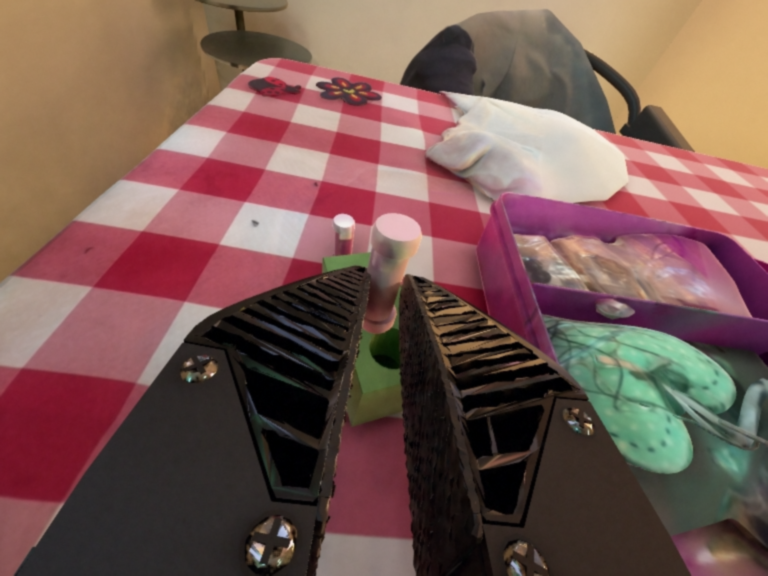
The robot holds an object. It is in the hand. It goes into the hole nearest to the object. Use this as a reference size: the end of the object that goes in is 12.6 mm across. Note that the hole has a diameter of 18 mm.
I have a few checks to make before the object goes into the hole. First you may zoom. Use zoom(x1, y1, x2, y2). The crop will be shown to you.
zoom(230, 170, 470, 410)
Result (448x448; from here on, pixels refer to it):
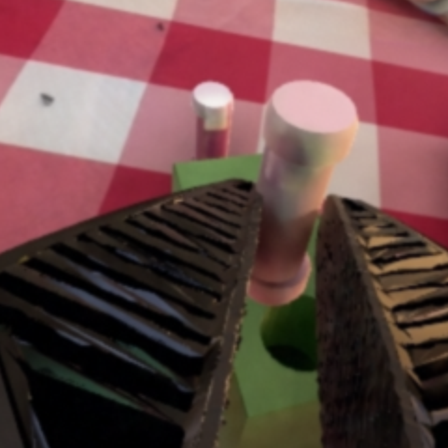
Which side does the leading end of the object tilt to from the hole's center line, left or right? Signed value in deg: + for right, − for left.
1
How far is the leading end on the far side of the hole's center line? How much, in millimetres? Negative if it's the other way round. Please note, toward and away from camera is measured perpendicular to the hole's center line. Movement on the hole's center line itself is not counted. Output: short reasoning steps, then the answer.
Leading end at [271, 280], hole at [302, 331]
Gap along the axis ≈ 19.0 mm
Pushed straight in, it lands at [257, 330]
Its miss has a component of 14.0 px to the near side
Scale that way ≈ 4.24 px/mm
Offset = 14.0 / 4.24 = 3.3 mm
Answer: -3.3
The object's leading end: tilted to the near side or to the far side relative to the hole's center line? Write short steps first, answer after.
If it were straight, the object would be seen about 34° from end-on
It's seen about 37° from end-on
Its back end leans 37 - 34 = 3° to the far side, so its leading end points to the near side
Answer: near side
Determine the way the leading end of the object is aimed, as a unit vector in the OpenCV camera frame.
[-0.17, 0.67, 0.73]
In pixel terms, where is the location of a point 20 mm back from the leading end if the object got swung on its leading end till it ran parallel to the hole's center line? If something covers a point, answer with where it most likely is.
[291, 210]
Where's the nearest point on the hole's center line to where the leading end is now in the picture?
[322, 282]
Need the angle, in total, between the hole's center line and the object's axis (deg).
3
